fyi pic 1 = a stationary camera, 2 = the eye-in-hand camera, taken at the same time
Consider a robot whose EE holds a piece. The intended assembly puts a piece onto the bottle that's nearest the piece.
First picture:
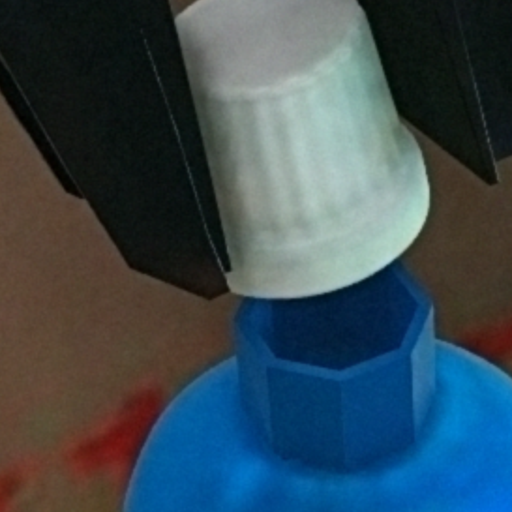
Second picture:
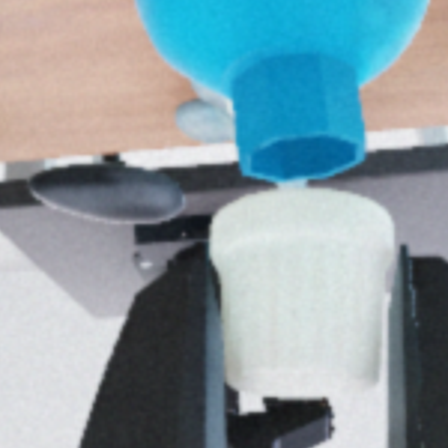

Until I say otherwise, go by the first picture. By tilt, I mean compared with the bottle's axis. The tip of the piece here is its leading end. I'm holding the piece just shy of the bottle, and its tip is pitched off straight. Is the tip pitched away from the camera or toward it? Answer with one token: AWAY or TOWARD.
TOWARD

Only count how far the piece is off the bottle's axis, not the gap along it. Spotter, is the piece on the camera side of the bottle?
No

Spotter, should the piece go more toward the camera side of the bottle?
Yes

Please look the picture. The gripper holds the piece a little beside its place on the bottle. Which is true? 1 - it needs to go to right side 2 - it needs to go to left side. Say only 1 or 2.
1

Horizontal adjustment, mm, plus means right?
2.3 mm

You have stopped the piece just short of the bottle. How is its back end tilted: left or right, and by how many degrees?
Left, 8°

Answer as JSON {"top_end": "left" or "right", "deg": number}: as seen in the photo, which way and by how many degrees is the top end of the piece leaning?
{"top_end": "left", "deg": 8}
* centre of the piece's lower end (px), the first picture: (305, 220)
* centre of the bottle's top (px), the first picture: (333, 311)
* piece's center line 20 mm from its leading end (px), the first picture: (266, 61)
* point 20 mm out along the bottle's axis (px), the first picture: (324, 162)
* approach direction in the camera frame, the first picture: [0.07, 0.80, 0.60]
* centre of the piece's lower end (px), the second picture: (302, 223)
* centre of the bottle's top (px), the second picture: (302, 158)
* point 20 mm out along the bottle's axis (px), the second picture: (318, 287)
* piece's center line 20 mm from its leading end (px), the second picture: (302, 360)
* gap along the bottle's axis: 10.9 mm
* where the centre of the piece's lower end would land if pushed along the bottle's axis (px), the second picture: (293, 153)
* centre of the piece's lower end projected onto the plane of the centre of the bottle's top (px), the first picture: (310, 300)

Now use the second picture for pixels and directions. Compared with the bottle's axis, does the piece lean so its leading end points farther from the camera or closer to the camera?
farther

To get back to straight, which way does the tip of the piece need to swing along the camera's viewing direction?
Toward the camera
